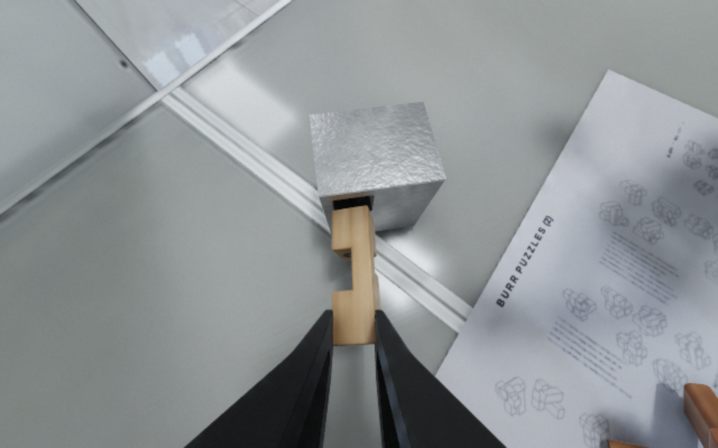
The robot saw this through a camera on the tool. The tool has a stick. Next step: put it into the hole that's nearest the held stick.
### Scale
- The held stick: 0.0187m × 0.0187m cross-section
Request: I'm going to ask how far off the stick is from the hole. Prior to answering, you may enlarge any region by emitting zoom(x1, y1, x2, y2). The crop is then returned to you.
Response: zoom(240, 140, 450, 350)
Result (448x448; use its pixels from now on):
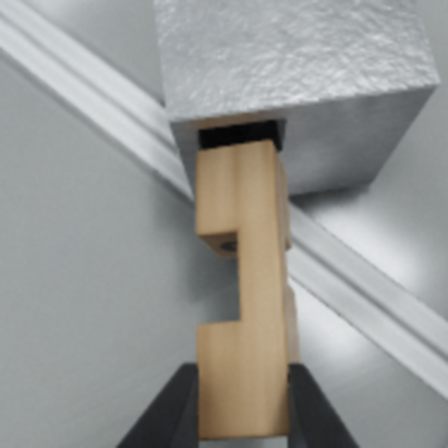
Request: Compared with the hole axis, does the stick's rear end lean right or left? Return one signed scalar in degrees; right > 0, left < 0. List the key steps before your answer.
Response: Leading end at (242, 160)
50 mm back along its center line: (251, 374)
If it were straight, that would be at (276, 372)
The difference has a component of 23.7 px left
At about 4.69 px/mm, that's 23.7 / 4.69 = 5.1 mm
Its rear end leans asin(5.1 / 50) = 6° that way, so its leading end points right
=> -6
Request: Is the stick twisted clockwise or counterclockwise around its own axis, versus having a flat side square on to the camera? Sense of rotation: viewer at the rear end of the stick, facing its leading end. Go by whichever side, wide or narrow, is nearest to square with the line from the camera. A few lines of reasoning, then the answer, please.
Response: Across its leading end, its midline runs from (206, 166) to (280, 155)
Square to the camera, that would run from (205, 162) to (280, 159)
So it's rolled about 13° counterclockwise
=> counterclockwise
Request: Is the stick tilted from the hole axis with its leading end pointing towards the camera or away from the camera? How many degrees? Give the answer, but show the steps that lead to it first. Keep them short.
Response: If it were straight, the stick would be seen about 69° from end-on
It's seen about 63° from end-on
Its rear end leans 69 - 63 = 6° towards the camera, so its leading end points away from the camera
=> away, 6°
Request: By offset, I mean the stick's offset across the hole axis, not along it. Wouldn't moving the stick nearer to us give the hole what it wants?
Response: Yes
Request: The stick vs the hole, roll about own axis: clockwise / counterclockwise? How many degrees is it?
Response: counterclockwise, 13°
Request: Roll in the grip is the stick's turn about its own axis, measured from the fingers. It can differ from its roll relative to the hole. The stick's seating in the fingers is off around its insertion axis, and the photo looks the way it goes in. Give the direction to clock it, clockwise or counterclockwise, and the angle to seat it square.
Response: clockwise, 13°
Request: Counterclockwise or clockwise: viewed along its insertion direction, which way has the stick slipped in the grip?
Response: It has slipped counterclockwise in the grip.
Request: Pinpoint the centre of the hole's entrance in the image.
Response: (241, 142)
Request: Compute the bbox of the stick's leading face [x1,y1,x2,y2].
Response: [194, 137, 286, 181]
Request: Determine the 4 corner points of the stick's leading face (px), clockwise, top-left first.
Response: (194, 149), (272, 137), (286, 171), (217, 181)
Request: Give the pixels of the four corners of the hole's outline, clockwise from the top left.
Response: (194, 130), (287, 117), (281, 152), (202, 163)
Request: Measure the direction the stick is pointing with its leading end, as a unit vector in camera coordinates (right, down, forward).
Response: [-0.04, -0.90, 0.43]
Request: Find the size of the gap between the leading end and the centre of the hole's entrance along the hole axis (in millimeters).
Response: 2.9 mm
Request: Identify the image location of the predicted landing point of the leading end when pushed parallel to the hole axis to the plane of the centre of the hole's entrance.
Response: (241, 150)
